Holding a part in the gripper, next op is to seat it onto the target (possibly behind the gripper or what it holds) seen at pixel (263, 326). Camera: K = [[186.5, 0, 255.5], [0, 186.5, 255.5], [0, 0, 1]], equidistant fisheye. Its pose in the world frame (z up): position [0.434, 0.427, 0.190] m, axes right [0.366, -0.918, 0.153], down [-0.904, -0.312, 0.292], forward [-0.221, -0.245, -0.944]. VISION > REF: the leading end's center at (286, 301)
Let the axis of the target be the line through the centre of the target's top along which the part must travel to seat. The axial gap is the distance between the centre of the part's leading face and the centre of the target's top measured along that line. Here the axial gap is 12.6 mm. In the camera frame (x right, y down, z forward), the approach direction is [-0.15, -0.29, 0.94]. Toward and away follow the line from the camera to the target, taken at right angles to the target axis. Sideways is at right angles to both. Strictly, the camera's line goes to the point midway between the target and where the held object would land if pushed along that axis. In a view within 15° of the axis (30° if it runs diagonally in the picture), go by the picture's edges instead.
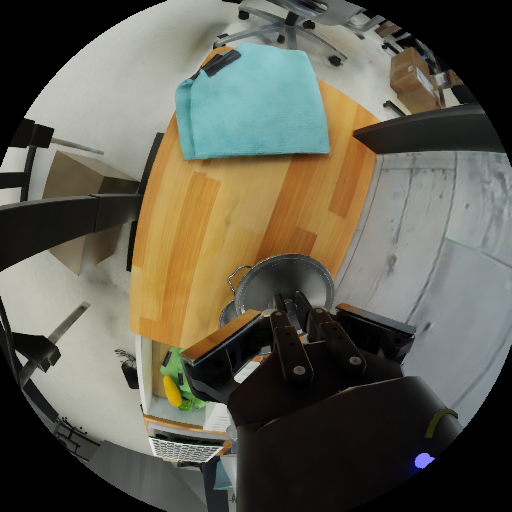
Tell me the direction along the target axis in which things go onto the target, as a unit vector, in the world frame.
[0.00, 0.00, -1.00]
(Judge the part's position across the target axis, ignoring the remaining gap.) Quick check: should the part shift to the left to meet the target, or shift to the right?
It should shift to the left.
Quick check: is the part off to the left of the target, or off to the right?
It's off to the right.
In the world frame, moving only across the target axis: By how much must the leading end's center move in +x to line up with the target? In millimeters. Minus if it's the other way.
-41.8
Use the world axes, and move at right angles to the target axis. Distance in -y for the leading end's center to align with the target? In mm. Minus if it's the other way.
-3.6
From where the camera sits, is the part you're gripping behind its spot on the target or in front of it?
In front
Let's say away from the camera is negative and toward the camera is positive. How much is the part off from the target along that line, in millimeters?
+28.3 mm
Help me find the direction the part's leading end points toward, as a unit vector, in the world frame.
[0.08, -0.11, -0.99]
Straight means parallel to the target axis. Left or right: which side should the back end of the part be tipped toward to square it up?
Right
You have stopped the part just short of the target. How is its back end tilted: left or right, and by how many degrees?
Left, 8°
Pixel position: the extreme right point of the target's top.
(304, 308)
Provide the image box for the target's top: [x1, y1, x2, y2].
[218, 286, 305, 356]
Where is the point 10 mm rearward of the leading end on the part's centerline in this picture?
(288, 307)
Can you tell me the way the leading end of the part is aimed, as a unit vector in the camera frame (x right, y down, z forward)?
[-0.02, -0.33, 0.94]
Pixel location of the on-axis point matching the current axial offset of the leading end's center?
(266, 333)
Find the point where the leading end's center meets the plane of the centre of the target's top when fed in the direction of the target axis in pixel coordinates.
(282, 295)
